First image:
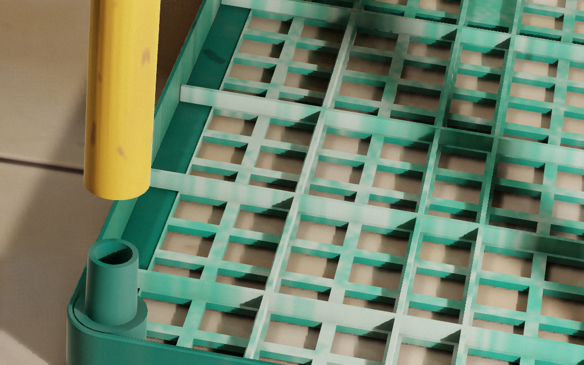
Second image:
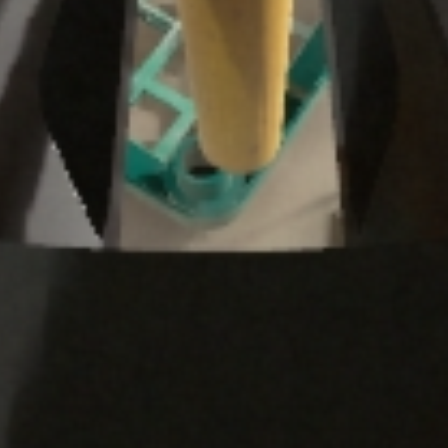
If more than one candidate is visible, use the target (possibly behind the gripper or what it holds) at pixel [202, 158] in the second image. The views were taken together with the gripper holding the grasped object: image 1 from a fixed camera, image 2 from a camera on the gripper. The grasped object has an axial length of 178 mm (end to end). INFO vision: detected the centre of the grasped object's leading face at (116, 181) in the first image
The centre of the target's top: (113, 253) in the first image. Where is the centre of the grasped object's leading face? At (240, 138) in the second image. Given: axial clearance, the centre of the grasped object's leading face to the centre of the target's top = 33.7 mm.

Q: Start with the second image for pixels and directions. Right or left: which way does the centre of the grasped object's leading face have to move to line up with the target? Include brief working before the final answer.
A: Leading end at (240, 138), target at (202, 158)
Gap along the axis ≈ 33.7 mm
Pushed straight on, it lands at (239, 170)
Its miss has a component of 36.5 px right
Scale that way ≈ 3.68 px/mm
Offset = 36.5 / 3.68 = 9.9 mm
=> left
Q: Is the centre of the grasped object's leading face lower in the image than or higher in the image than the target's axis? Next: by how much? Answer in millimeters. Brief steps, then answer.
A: Leading end at (240, 138), target at (202, 158)
Gap along the axis ≈ 33.7 mm
Pushed straight on, it lands at (239, 170)
Its miss has a component of 12.0 px down in the image
Scale that way ≈ 3.24 px/mm
Offset = 12.0 / 3.24 = 3.7 mm
=> lower, 3.7 mm
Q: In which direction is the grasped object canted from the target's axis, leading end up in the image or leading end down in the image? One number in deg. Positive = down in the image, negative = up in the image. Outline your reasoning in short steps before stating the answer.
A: Leading end at (240, 138)
50 mm back along its center line: (237, 72)
If it were straight, that would be at (241, 73)
The difference has a component of 1.7 px up in the image
At about 4.34 px/mm, that's 1.7 / 4.34 = 0.4 mm
Its rear end leans asin(0.4 / 50) = 0° that way
=> 0
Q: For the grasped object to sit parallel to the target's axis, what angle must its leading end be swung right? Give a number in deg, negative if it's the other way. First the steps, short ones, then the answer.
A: Leading end at (240, 138)
50 mm back along its center line: (237, 72)
If it were straight, that would be at (241, 73)
The difference has a component of 4.2 px left
At about 4.96 px/mm, that's 4.2 / 4.96 = 0.8 mm
Its rear end leans asin(0.8 / 50) = 1° that way, so its leading end points right
=> -1
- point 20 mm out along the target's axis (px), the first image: (115, 199)
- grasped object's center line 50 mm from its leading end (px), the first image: (123, 33)
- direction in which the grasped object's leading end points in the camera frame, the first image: [-0.09, 0.84, 0.54]
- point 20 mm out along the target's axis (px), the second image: (200, 140)
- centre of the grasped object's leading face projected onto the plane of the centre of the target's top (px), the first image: (112, 273)
